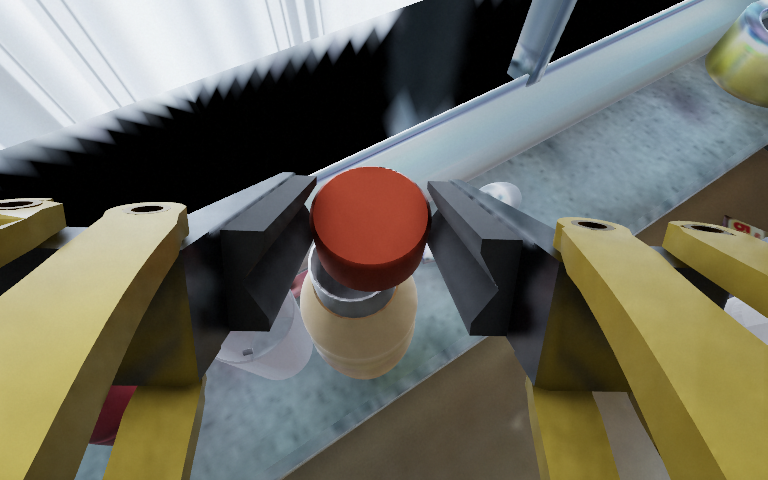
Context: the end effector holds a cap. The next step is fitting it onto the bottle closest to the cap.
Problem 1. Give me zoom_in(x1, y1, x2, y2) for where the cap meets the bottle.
zoom_in(290, 170, 510, 390)
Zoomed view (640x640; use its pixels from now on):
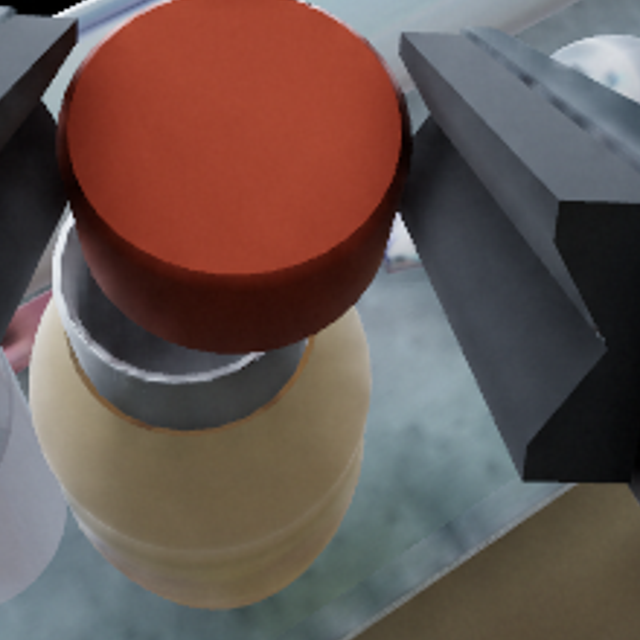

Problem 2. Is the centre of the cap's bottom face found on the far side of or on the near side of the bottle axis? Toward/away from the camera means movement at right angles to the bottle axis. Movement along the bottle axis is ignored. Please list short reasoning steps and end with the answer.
Lower end at [234, 205], bottle at [183, 263]
Gap along the axis ≈ 12.1 mm
Pushed straight on, it lands at [236, 247]
Its miss has a component of 11.3 px to the far side
Scale that way ≈ 6.59 px/mm
Offset = 11.3 / 6.59 = 1.7 mm
So: Far side

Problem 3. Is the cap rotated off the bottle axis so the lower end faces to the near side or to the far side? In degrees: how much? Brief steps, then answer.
If it were straight, the cap would be seen about 28° from end-on
It's seen about 28° from end-on
Its back end leans 28 - 28 = 0°
So: 0°
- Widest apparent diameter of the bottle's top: 265 px
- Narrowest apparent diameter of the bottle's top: 237 px
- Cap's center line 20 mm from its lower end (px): [235, 122]
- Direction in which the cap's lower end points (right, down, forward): [-0.03, 0.46, 0.88]
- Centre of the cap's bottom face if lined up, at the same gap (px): [178, 222]
